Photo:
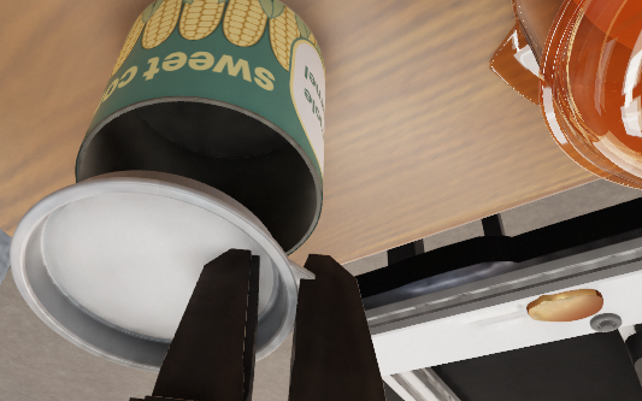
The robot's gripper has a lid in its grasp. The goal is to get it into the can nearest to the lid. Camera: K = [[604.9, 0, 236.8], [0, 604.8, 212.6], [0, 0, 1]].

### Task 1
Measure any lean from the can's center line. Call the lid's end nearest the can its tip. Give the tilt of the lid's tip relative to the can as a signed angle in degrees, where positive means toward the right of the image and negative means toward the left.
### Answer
+2°
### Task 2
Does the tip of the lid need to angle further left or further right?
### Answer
Further left
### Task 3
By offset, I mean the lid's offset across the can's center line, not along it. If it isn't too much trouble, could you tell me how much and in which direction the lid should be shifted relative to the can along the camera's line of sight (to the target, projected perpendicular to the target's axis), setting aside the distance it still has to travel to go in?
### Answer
2.3 mm toward the camera
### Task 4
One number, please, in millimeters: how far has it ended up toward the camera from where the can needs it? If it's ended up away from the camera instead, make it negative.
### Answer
-2.3 mm
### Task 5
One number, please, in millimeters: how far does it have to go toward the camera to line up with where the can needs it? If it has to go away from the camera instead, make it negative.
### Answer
+2.3 mm
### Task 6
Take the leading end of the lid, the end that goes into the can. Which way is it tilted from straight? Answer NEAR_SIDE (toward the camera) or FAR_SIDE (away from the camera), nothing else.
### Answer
FAR_SIDE
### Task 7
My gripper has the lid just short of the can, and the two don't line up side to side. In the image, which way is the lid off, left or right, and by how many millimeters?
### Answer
Left, 5.0 mm
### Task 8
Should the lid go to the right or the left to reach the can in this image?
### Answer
The right
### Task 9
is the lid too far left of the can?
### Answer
yes
